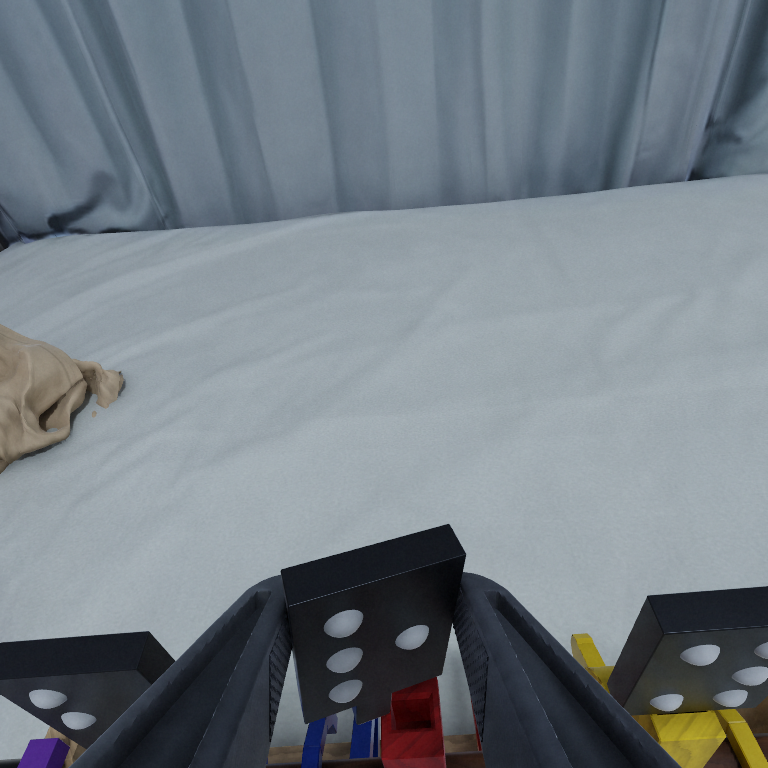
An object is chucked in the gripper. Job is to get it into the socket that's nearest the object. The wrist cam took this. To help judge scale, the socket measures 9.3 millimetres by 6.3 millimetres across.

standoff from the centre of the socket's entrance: 4.2 mm
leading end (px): (370, 712)
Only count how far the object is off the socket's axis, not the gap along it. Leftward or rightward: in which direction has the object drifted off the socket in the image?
Leftward
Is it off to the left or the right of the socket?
left
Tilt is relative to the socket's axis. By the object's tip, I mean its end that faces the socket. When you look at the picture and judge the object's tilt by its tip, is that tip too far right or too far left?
The tip is too far left.
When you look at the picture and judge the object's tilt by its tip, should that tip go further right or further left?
The tip should go further right.
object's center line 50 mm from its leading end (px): (374, 586)
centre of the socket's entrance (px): (410, 712)
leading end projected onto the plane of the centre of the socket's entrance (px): (372, 720)
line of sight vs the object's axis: 21.4°
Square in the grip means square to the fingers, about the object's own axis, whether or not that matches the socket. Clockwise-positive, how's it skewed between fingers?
-19.1°
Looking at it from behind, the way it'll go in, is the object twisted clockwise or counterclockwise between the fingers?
counterclockwise
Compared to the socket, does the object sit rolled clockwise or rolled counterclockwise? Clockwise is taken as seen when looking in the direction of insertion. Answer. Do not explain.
counterclockwise
